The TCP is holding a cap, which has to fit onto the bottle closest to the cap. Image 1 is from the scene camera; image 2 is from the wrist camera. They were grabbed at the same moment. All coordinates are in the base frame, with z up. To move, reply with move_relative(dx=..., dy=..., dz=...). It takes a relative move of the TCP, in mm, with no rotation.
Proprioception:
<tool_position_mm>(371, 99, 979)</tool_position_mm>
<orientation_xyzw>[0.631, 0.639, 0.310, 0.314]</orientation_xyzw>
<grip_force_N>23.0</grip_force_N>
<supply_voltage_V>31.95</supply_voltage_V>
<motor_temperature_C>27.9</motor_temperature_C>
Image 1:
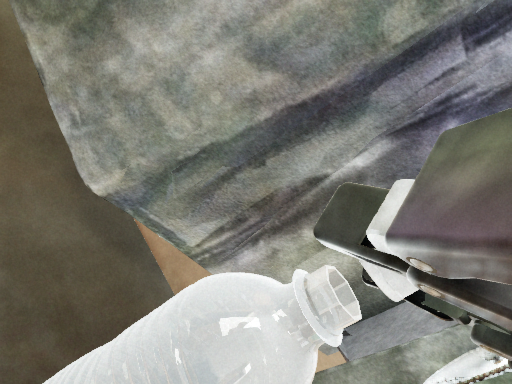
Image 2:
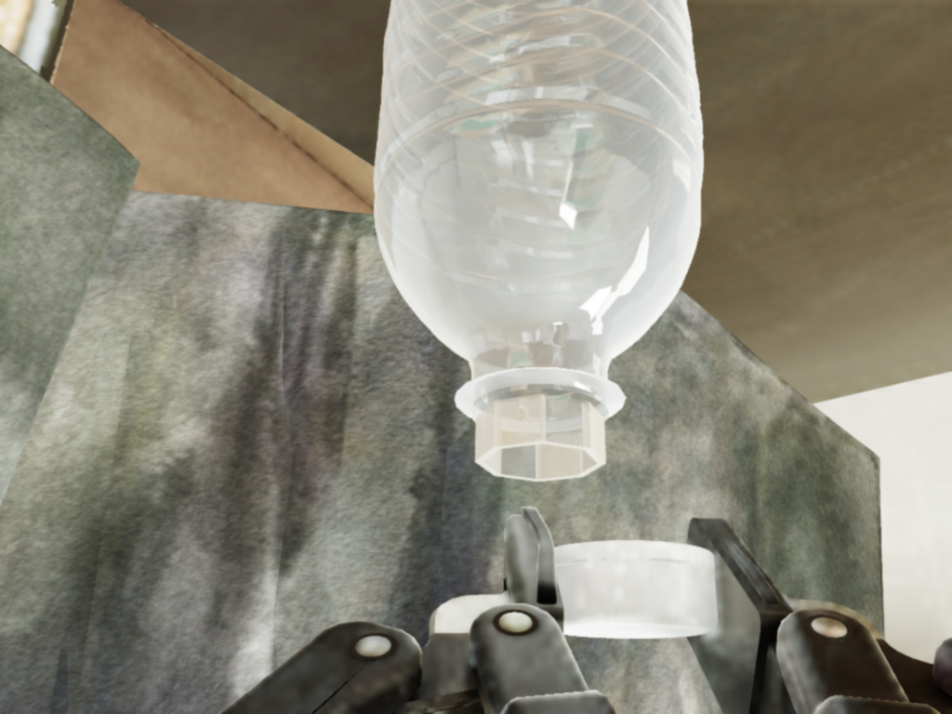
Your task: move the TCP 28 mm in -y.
move_relative(dx=0, dy=-28, dz=0)
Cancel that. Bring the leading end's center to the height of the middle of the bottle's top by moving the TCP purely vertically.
move_relative(dx=0, dy=0, dz=-17)
